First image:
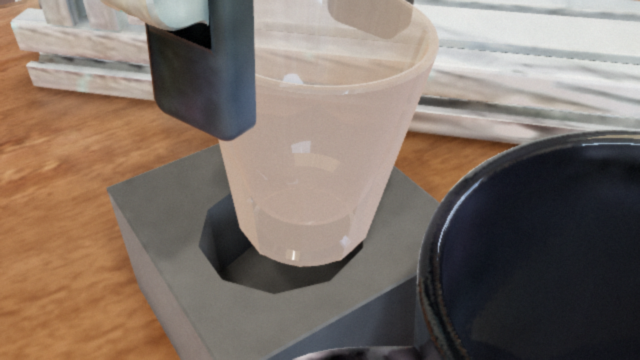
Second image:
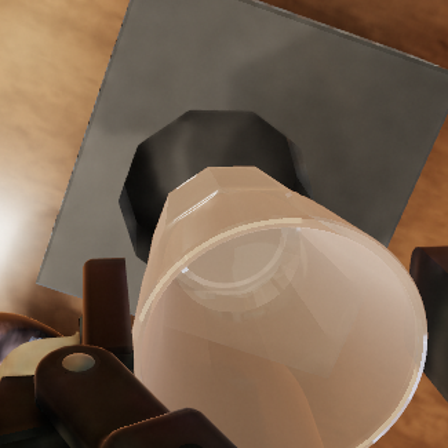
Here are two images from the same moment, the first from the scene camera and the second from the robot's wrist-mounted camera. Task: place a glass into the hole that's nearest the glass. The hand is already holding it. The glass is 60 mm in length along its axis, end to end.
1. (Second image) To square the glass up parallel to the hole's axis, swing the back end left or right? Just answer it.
left

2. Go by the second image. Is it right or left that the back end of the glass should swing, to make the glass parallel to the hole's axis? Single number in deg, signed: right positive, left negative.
-3

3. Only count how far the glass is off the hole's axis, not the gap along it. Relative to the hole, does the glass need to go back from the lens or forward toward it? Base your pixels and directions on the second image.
Forward toward the lens, 7 mm.

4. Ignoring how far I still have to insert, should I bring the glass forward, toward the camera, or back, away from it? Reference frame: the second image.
I should bring it forward.

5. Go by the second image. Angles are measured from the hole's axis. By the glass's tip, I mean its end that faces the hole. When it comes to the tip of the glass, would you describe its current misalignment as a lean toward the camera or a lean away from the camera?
Toward

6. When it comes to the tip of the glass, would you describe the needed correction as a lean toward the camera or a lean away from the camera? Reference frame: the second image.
Away

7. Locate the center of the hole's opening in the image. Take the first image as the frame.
(282, 228)

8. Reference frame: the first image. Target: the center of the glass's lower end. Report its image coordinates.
(303, 222)

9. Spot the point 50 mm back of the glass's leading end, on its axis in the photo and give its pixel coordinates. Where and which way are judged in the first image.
(314, 63)

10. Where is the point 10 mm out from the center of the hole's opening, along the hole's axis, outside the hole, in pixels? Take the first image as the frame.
(280, 202)

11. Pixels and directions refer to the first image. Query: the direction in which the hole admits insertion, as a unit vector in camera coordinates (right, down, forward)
[0.03, 0.76, 0.65]

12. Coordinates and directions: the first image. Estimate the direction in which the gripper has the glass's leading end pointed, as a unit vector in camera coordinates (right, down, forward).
[-0.07, 0.77, 0.64]

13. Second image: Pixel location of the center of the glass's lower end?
(227, 232)

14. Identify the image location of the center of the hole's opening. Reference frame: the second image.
(216, 203)

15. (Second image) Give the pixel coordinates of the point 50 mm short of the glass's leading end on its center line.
(269, 331)

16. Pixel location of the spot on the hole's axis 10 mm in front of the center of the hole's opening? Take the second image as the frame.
(220, 215)

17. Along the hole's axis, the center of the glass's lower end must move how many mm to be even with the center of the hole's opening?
4 mm

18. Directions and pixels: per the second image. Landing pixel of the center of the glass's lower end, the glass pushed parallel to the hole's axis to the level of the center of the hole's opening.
(225, 227)

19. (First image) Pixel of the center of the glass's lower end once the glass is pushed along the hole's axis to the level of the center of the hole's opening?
(304, 232)
